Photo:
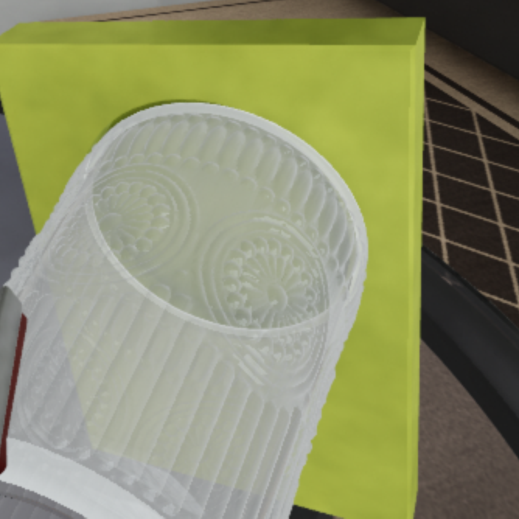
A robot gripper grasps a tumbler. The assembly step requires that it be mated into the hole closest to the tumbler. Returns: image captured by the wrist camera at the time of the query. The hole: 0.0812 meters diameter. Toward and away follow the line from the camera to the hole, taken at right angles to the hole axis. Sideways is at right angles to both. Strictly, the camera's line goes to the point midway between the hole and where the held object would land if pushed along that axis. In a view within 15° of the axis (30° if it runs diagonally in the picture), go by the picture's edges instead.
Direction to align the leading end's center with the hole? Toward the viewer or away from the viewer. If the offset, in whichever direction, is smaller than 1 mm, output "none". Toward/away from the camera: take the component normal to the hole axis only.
away
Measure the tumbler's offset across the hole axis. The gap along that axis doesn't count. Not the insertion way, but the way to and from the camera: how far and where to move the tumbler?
9.6 mm farther from the camera
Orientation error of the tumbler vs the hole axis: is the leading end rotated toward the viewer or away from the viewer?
toward
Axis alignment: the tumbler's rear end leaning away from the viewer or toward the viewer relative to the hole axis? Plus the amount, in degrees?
away, 3°
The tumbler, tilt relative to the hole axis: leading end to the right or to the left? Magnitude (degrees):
left, 4°
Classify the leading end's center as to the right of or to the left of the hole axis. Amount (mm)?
right, 2.7 mm
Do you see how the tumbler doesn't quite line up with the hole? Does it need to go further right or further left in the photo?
It needs to go further left.
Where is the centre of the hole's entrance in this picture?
(204, 228)
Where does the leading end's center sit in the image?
(217, 227)
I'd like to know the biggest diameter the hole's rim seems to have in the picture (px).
288 px
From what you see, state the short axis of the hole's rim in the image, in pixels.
217 px
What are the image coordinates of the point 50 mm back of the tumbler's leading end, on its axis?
(150, 369)
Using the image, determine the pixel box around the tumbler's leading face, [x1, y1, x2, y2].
[86, 101, 368, 333]
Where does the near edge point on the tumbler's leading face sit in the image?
(281, 123)
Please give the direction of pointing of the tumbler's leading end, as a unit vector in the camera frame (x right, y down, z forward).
[0.38, -0.54, 0.75]
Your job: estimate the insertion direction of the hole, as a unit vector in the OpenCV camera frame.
[0.42, -0.47, 0.78]
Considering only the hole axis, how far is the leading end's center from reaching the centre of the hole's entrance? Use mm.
8.2 mm
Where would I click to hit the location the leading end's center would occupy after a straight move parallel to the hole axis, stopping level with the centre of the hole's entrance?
(226, 210)
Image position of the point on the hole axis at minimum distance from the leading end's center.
(194, 244)
